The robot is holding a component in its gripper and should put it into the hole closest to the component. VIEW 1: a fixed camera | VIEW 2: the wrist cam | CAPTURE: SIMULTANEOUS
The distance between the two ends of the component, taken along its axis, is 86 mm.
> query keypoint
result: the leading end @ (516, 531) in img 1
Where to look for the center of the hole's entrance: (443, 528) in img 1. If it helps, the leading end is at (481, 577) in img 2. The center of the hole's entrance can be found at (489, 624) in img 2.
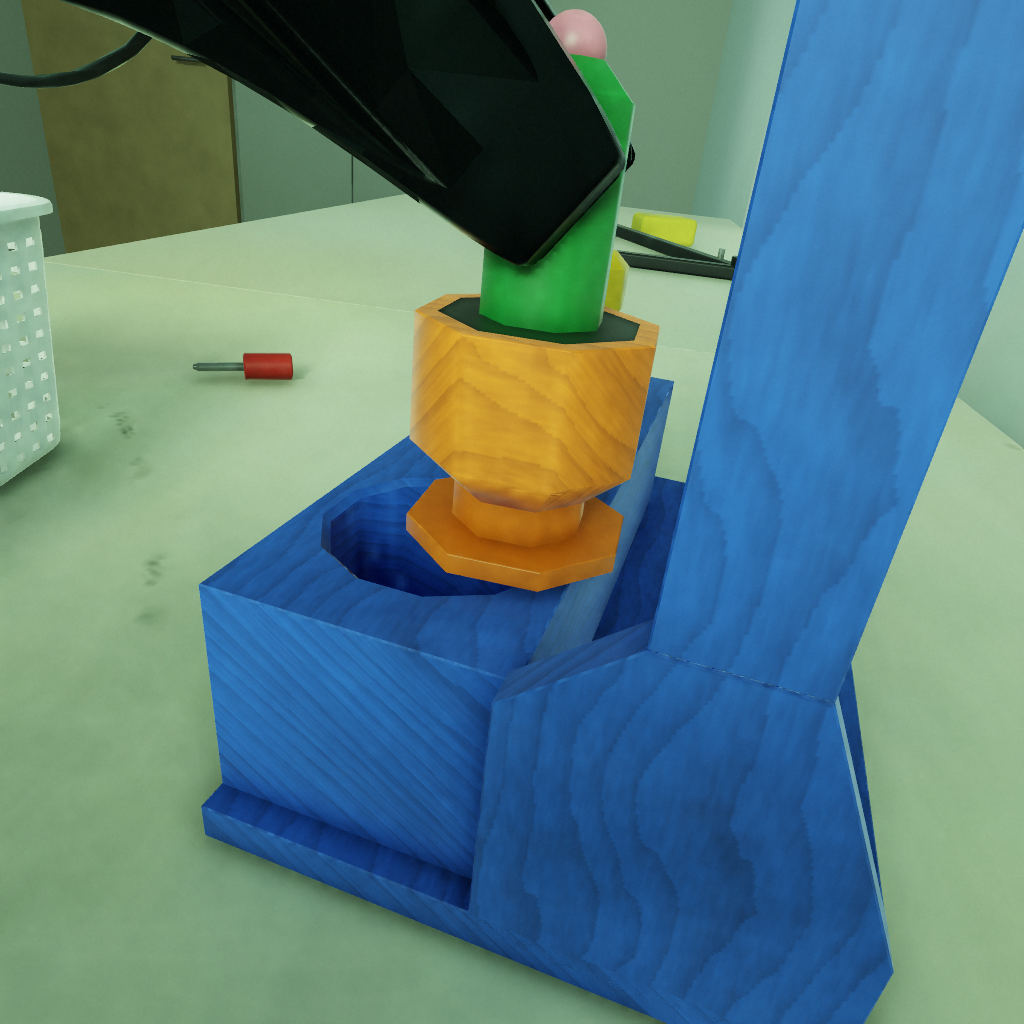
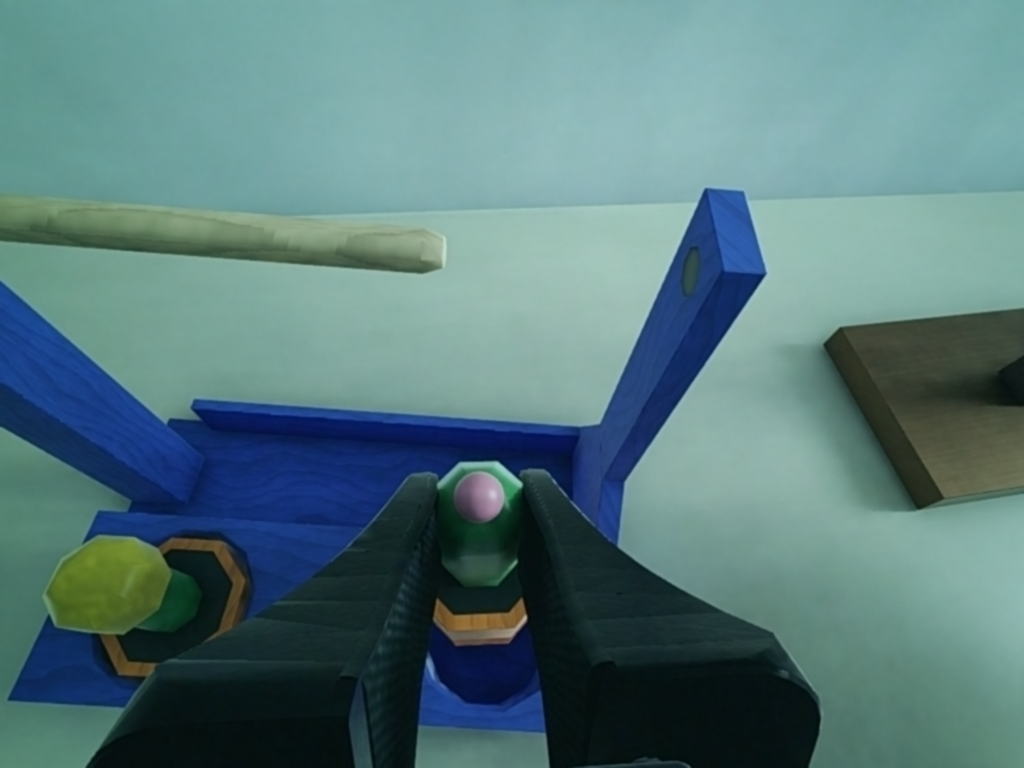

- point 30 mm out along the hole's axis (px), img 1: (452, 382)
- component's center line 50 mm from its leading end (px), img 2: (480, 538)
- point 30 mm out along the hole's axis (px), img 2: (491, 611)
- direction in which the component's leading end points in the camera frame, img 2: [-0.05, 0.52, 0.85]
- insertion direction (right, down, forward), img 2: [-0.06, 0.52, 0.85]
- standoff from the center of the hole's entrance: 0.0012 m
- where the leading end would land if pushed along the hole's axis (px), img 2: (481, 578)
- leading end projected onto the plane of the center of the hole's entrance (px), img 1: (515, 537)
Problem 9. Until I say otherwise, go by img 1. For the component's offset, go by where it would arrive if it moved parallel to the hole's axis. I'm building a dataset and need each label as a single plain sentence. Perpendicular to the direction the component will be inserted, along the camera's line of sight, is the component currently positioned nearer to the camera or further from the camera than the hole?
It is positioned nearer to the camera.
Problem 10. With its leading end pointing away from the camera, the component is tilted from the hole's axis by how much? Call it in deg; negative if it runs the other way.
-1
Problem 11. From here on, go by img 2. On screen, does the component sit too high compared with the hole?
Yes
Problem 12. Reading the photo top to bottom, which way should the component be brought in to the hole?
Toward the bottom
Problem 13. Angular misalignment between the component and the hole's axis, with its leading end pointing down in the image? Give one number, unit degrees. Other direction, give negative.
0
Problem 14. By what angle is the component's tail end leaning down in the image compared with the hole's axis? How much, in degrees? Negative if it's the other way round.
0
